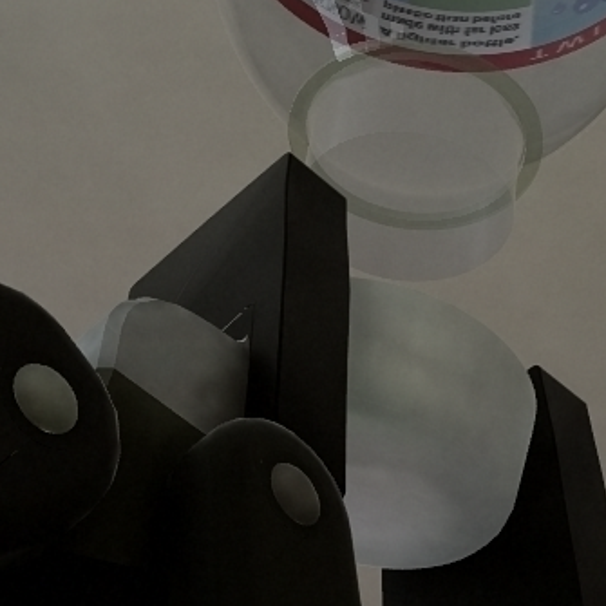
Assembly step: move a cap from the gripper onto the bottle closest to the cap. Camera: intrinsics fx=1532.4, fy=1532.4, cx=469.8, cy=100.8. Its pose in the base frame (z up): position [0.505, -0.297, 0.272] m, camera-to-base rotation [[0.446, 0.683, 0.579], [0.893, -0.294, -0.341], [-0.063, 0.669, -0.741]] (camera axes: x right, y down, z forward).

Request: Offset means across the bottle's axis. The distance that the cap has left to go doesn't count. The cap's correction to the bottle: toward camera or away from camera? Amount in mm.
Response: Away from camera, 4 mm.
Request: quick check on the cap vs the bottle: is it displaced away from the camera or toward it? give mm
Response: toward the camera, 4 mm
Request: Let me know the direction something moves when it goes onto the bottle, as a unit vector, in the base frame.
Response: [0.00, 0.00, -1.00]
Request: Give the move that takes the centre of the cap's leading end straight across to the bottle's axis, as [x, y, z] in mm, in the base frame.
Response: [3.7, -2.0, 0.0]
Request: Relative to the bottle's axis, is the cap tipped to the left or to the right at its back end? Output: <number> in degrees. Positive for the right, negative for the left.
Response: -7
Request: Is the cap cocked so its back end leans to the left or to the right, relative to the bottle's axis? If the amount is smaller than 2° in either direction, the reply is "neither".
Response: Left
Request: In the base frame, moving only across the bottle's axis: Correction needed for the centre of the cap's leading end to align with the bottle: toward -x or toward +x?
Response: +x
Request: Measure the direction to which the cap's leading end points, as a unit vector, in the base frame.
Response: [0.03, 0.13, -0.99]
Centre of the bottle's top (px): (406, 210)
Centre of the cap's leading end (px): (381, 377)
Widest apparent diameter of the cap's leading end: 317 px
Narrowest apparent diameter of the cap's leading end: 182 px
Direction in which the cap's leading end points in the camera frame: [0.19, -0.68, 0.71]
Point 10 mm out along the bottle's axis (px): (397, 283)
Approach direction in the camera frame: [0.06, -0.67, 0.74]
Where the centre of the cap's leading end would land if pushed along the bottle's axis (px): (407, 181)
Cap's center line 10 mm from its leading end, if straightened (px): (368, 472)
